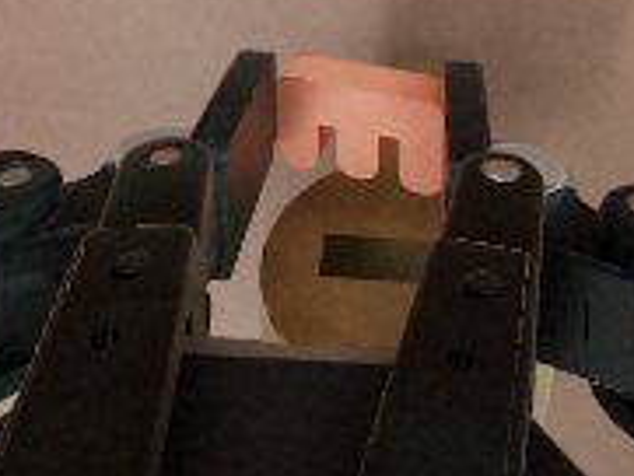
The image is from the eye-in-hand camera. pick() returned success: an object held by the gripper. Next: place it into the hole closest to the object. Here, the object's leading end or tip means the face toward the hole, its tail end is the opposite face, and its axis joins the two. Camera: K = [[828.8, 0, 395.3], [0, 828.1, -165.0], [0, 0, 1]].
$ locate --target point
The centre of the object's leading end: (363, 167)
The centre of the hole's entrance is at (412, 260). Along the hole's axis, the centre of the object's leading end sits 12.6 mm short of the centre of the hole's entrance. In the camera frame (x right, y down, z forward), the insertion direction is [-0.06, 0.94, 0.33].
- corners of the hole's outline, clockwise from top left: (324, 233), (500, 245), (505, 289), (318, 276)
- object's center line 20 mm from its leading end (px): (366, 78)
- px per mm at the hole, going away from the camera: 4.4
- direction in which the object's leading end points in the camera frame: [-0.05, 0.94, 0.34]
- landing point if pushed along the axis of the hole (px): (360, 219)

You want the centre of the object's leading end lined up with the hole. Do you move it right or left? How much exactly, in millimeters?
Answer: right, 10.3 mm

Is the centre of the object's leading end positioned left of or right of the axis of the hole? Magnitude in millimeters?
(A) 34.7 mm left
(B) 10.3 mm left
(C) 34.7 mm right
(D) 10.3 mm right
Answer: B

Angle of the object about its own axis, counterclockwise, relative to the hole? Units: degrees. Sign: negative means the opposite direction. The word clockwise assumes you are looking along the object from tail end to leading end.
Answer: -12

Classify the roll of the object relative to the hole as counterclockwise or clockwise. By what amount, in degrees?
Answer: clockwise, 12°

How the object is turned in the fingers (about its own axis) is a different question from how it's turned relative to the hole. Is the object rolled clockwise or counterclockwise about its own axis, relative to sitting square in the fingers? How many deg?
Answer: clockwise, 12°

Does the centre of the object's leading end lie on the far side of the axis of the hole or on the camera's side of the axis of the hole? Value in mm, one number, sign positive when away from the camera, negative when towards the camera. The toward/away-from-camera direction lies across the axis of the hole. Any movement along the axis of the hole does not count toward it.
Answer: 8.8

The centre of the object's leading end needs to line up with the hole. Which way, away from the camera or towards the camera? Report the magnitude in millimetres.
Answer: towards, 8.8 mm

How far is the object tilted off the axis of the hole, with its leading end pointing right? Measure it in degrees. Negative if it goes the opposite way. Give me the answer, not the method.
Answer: 1
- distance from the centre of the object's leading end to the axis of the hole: 13.5 mm
